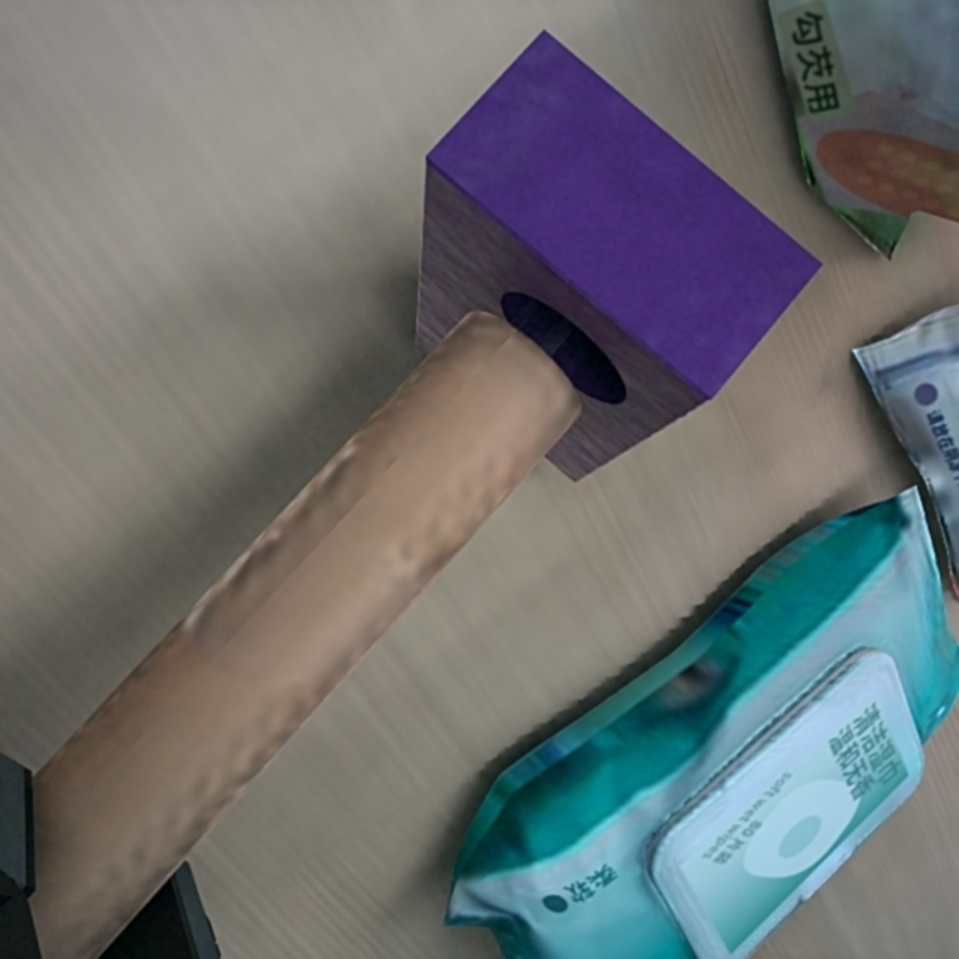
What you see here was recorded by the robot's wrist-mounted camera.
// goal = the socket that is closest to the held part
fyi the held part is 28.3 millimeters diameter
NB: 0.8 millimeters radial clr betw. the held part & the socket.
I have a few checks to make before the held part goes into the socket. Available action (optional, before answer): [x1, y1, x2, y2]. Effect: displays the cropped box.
[210, 100, 800, 690]
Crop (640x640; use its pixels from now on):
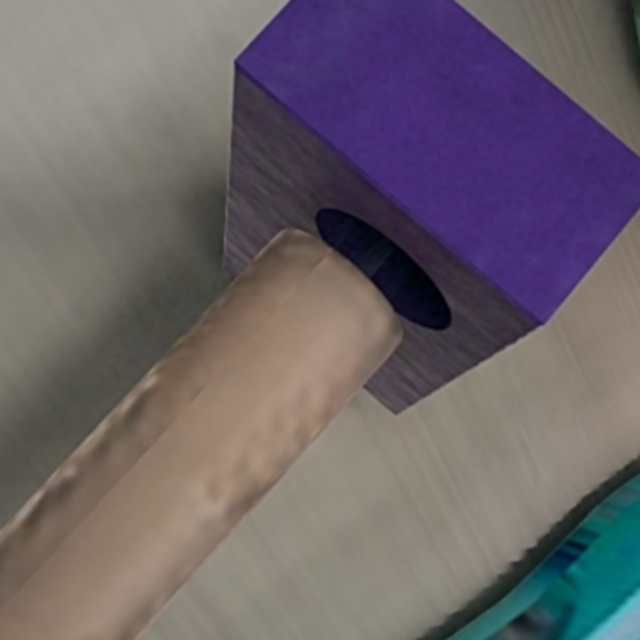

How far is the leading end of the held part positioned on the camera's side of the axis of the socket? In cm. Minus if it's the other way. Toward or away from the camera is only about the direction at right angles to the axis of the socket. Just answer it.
-0.29

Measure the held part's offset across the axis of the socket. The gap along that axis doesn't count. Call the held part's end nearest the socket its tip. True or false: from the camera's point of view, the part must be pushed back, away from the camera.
False

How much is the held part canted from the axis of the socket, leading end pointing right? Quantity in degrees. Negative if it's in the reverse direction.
1

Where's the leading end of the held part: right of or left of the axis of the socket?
Left

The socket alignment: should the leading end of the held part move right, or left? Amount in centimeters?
Right, 0.35 cm

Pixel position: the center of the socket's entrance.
(382, 271)

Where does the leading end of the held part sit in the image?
(342, 285)

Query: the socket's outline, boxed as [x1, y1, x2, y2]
[315, 208, 451, 330]

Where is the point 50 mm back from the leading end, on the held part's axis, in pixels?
(145, 502)

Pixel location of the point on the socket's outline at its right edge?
(447, 328)

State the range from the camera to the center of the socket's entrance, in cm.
17.0 cm

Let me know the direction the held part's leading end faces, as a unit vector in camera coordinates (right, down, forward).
[0.66, -0.73, 0.15]

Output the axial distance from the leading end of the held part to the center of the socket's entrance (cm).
0.56 cm

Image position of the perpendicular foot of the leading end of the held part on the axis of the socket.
(361, 295)

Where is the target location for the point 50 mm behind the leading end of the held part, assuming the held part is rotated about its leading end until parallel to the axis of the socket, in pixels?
(150, 506)

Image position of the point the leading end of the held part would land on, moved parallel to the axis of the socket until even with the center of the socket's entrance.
(363, 261)
